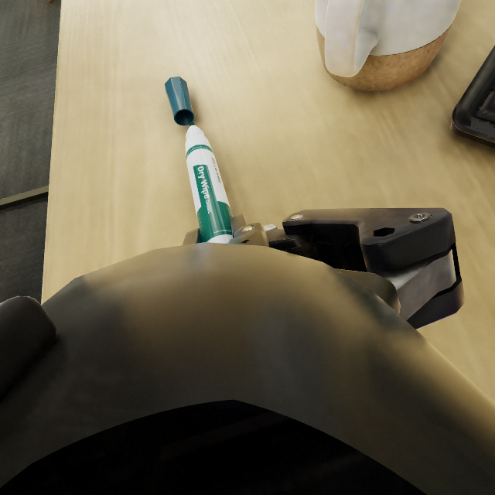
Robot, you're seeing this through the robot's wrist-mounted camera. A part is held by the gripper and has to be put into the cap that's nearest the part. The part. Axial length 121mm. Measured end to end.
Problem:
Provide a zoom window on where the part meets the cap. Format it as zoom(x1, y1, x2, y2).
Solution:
zoom(140, 70, 240, 170)
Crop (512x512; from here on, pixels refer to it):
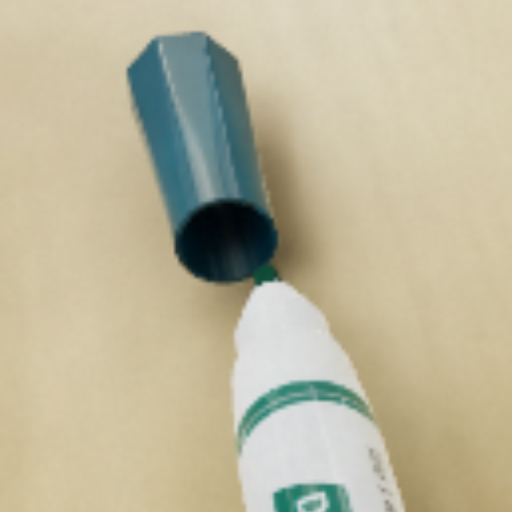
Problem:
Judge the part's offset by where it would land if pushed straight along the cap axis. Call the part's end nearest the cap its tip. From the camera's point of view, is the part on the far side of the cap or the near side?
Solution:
The near side
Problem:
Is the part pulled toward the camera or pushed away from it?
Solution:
pulled
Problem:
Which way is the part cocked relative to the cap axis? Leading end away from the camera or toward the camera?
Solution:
Away
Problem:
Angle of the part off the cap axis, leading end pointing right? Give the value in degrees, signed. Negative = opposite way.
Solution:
1
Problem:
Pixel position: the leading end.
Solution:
(268, 277)
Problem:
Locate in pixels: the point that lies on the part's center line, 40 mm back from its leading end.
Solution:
(313, 459)
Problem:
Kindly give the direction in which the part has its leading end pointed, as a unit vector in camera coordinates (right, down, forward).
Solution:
[-0.23, -0.77, 0.60]
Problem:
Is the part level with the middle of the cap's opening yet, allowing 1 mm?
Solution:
No
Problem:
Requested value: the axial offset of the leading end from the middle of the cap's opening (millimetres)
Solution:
10.4 mm
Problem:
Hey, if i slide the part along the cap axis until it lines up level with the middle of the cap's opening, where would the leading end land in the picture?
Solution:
(254, 225)
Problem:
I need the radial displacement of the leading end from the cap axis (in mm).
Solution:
4.6 mm
